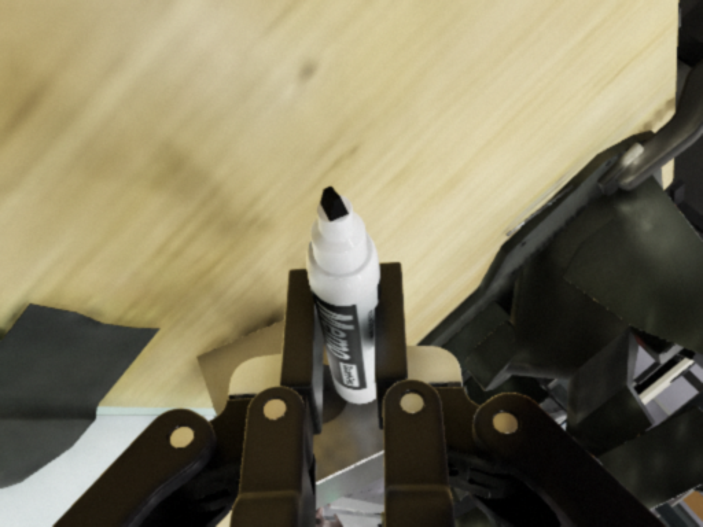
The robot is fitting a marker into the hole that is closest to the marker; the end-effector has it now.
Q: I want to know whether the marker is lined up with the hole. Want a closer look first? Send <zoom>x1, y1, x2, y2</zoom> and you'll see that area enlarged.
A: <zoom>200, 240, 470, 510</zoom>
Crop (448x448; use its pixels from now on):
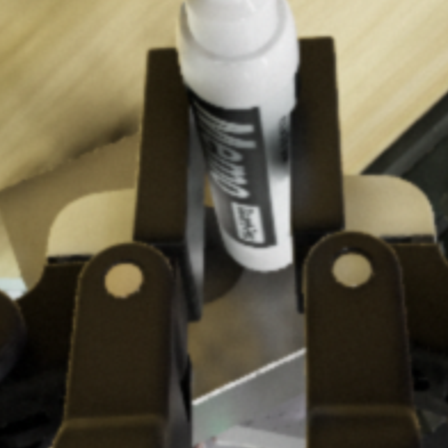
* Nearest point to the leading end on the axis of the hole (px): [190, 241]

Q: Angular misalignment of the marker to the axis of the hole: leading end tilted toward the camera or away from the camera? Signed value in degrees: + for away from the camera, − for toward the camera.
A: 4

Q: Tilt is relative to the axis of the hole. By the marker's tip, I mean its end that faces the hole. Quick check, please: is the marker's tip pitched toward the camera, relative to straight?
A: No
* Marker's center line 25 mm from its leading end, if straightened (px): [260, 180]
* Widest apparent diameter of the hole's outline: 106 px
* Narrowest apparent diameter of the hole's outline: 99 px
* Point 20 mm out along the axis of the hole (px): [184, 219]
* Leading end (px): [265, 229]
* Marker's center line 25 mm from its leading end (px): [259, 189]

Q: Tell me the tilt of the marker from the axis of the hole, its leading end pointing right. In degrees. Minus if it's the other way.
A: 1
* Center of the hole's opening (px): [194, 253]
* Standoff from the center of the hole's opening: 7.8 mm
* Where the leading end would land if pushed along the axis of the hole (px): [266, 242]
